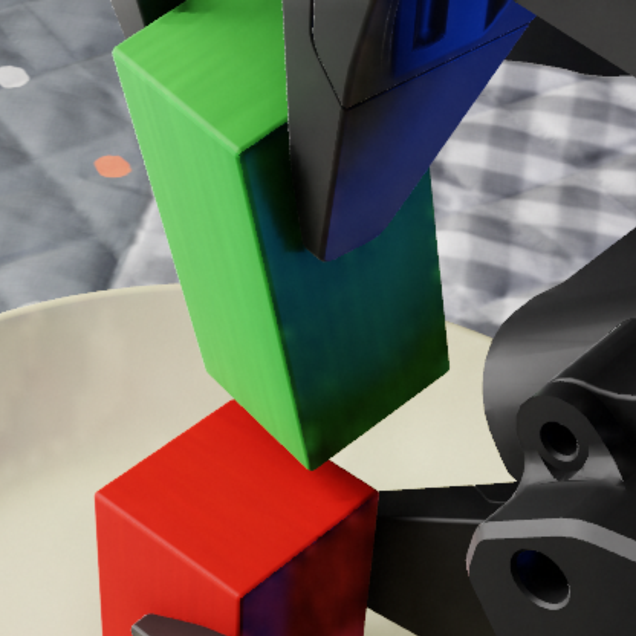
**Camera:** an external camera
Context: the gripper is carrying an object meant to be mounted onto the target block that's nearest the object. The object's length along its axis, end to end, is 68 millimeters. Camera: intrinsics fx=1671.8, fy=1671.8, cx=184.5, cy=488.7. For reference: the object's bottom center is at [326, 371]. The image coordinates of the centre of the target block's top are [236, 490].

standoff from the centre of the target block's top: 10.7 mm
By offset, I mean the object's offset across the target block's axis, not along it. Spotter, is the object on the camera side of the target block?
No
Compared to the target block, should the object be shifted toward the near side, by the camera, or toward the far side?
Toward the near side, 17.1 mm.
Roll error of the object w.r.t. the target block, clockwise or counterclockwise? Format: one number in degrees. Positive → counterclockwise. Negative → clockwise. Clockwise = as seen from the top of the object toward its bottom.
-10.2
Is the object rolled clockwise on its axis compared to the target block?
yes
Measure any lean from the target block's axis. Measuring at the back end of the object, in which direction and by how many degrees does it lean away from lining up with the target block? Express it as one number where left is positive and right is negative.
+10.5°
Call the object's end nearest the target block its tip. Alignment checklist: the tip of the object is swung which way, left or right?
right
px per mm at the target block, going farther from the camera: 4.5
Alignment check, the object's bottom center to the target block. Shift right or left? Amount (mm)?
left, 12.7 mm
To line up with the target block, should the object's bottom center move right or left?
left
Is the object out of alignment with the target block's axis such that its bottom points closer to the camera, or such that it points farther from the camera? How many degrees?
farther, 12.0°
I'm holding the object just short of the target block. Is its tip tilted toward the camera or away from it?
Away from the camera.
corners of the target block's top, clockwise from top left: [90, 490], [233, 393], [383, 490], [241, 600]
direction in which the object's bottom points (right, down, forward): [0.19, 0.55, 0.81]
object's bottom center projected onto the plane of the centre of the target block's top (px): [321, 421]
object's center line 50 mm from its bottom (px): [280, 142]
